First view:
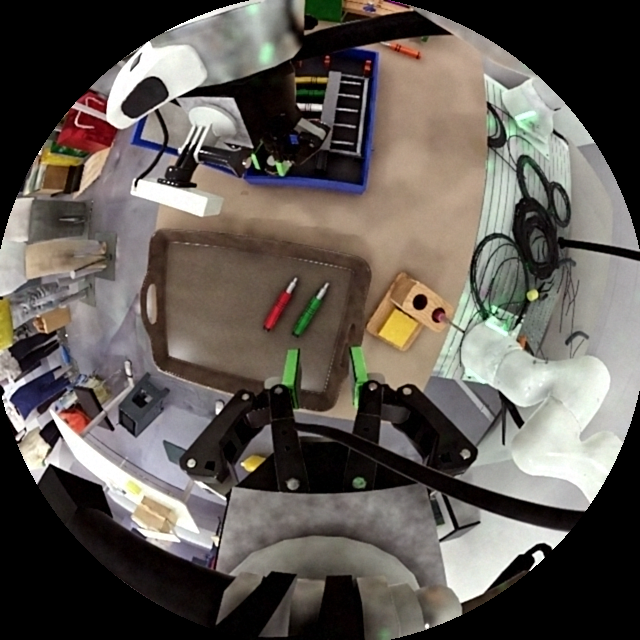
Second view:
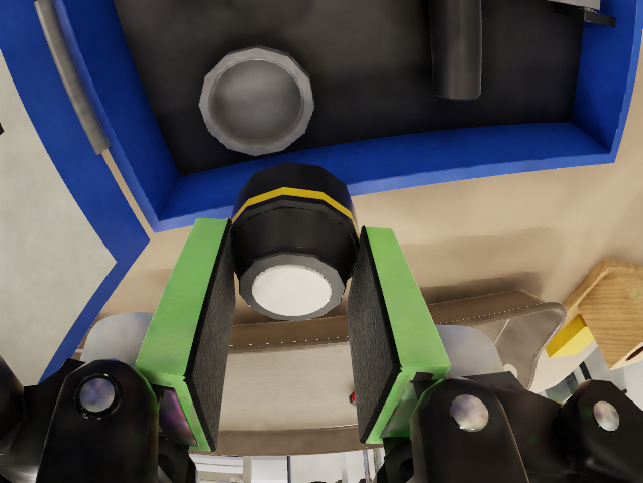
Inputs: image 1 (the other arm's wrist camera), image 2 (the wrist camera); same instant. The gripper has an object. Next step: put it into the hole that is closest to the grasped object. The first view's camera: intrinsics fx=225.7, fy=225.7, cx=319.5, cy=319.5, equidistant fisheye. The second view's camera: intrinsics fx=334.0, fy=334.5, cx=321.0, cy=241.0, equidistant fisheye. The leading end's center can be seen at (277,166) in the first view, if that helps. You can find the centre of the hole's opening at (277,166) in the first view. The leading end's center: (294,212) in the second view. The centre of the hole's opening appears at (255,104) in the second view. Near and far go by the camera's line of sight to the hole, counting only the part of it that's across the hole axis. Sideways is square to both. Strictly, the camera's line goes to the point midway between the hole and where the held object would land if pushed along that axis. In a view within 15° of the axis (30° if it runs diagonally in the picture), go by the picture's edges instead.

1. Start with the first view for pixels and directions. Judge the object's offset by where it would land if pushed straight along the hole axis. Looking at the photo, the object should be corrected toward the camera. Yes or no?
No
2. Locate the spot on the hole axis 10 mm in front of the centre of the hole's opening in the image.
(276,164)
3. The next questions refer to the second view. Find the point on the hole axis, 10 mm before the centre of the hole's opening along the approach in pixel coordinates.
(251,115)
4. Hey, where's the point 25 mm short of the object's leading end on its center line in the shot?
(291,293)
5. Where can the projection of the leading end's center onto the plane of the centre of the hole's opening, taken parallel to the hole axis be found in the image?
(295,138)
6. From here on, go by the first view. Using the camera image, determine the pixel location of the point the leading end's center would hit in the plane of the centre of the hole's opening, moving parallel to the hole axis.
(282,175)
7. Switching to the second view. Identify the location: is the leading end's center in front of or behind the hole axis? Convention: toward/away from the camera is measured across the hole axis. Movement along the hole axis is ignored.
Behind
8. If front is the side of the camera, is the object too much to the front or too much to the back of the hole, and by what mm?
Too much to the back, 10 mm.
